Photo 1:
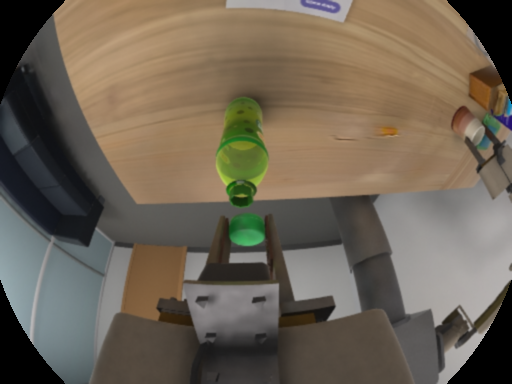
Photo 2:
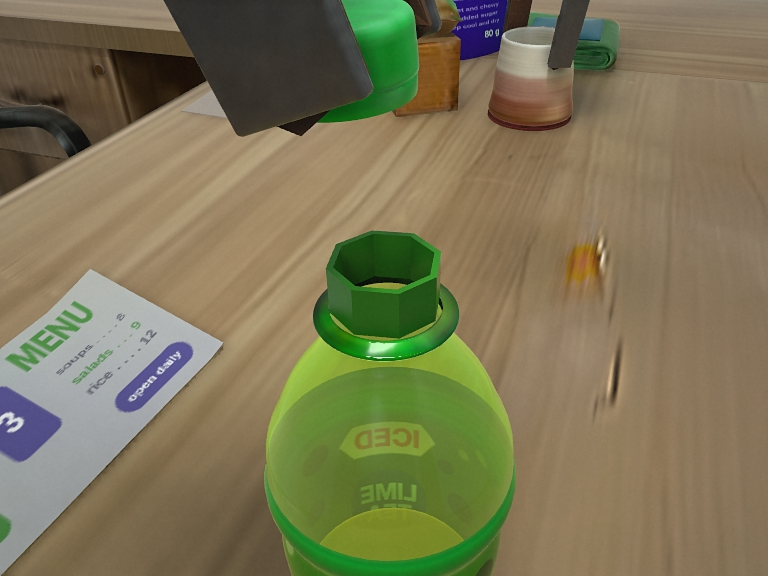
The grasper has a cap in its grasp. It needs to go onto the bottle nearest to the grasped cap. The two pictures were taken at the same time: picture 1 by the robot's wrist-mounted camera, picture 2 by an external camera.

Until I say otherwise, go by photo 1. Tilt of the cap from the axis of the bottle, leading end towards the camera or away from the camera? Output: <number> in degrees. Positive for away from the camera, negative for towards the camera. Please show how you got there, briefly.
If it were straight, the cap would be seen about 60° from end-on
It's seen about 56° from end-on
Its rear end leans 60 - 56 = 4° towards the camera, so its leading end points away from the camera
Answer: 4
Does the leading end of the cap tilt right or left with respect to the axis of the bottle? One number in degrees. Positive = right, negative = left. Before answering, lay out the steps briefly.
Leading end at (247, 223)
10 mm back along its center line: (247, 233)
If it were straight, that would be at (247, 233)
The difference has a component of 0.2 px left
At about 1.2 px/mm, that's 0.2 / 1.2 = 0.2 mm
Its rear end leans asin(0.2 / 10) = 1° that way, so its leading end points right
Answer: 1
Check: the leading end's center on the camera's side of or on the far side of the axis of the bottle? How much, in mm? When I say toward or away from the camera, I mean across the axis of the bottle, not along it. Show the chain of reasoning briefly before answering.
Photo 1: leading end at (247, 223), bottle at (241, 200)
Photo 2: leading end at (342, 94), bottle at (384, 259)
Let g be the gap along the axis, d the offset away from photo 1's camera, and s the offset to the right in photo 1
s ≈ 5.4 mm
In photo 1 it looks 19.1 mm out along the axis: 0.8 g + 0.61 d - 0.01 s = 19.1
In photo 2 it looks -7.3 mm across the axis (right is positive): 0.9 d + 0.43 s = -7.3
Solving: g = 32.1 mm, d = -10.7 mm
Answer: 10.7 mm to the camera's side
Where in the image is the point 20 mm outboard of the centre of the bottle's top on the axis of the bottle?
(241, 217)
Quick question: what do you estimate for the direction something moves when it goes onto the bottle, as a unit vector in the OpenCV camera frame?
[-0.04, -0.77, 0.64]
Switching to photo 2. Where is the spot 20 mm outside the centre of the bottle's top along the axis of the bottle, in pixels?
(382, 172)
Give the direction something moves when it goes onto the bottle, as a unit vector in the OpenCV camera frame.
[0.02, 0.81, 0.58]
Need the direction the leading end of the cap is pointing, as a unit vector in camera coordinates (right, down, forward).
[0.08, 0.82, 0.57]
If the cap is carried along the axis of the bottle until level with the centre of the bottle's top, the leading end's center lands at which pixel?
(351, 237)
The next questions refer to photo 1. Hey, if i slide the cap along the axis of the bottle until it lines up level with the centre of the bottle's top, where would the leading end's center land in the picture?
(246, 194)
